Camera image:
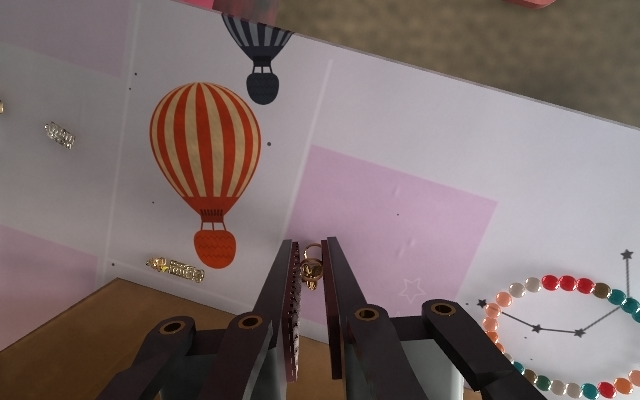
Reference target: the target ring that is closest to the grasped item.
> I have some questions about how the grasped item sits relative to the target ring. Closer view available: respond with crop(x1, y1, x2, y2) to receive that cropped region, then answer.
crop(260, 210, 360, 310)
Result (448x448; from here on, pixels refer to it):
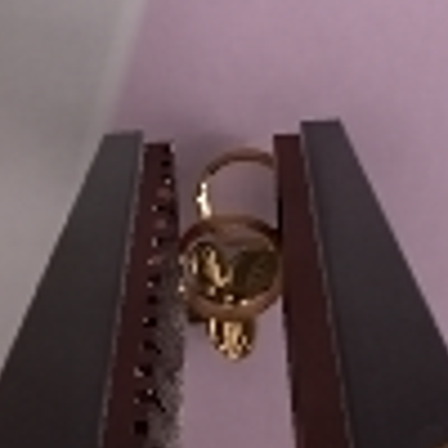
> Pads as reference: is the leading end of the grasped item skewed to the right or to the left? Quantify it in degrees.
Can't tell exactly from this view: probably between 18° left and 29° right. A closer look or another angle would help.
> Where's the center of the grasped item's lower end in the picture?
(227, 263)
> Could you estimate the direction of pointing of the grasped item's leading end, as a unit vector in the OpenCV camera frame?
[-0.03, -0.28, 0.96]
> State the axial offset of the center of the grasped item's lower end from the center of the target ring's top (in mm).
15.9
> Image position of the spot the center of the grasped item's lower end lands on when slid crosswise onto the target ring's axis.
(229, 262)
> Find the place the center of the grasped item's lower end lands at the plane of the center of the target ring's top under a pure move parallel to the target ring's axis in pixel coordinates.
(247, 206)
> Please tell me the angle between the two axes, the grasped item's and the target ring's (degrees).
9
